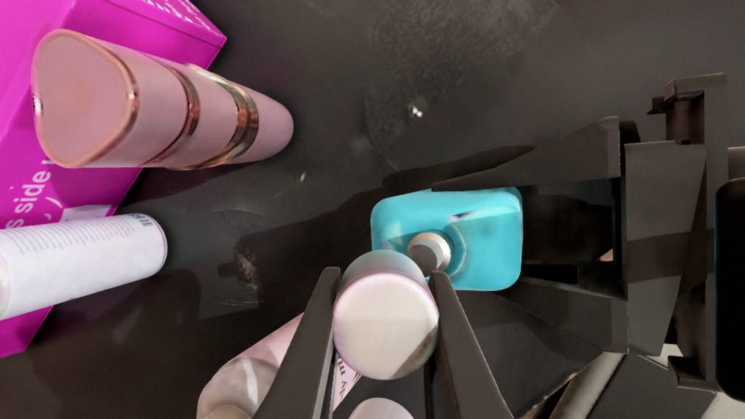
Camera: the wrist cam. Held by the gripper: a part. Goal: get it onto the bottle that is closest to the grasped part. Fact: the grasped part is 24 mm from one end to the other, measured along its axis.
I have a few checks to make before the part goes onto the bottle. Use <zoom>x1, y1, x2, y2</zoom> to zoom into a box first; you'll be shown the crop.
<zoom>300, 200, 510, 410</zoom>
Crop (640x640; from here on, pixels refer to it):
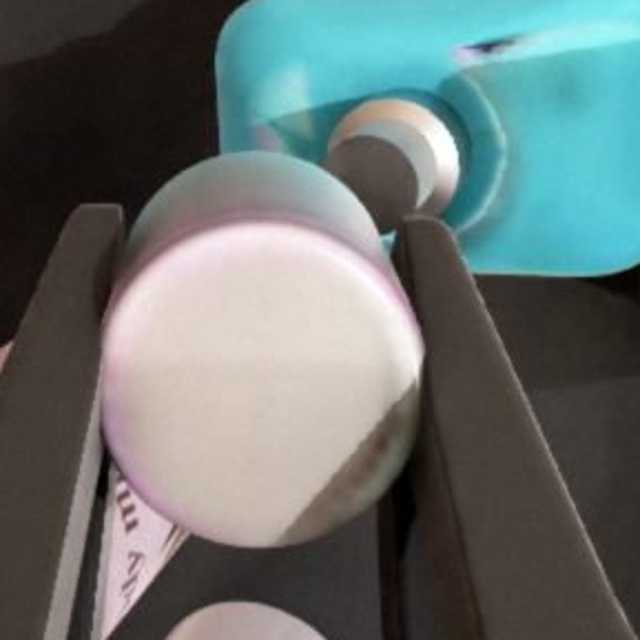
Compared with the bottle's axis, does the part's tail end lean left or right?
right
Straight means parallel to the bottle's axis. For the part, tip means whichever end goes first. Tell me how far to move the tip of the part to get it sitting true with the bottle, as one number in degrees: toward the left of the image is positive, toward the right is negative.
-18°
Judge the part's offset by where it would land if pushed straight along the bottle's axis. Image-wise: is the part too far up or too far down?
Too far down
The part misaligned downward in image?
Yes
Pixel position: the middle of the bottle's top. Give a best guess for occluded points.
(367, 186)
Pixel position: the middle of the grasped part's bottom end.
(254, 283)
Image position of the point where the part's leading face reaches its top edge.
(254, 151)
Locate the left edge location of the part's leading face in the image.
(121, 282)
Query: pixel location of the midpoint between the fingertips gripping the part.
(256, 246)
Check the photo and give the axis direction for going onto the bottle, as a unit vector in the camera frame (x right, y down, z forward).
[0.32, -0.09, 0.94]
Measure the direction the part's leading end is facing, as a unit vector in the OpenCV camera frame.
[0.01, -0.09, 1.00]
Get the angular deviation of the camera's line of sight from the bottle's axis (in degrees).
17
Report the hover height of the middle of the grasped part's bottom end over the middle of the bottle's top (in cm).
2.58
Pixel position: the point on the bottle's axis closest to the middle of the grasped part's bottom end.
(294, 252)
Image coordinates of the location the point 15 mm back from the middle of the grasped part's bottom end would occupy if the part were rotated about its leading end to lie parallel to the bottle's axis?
(189, 341)
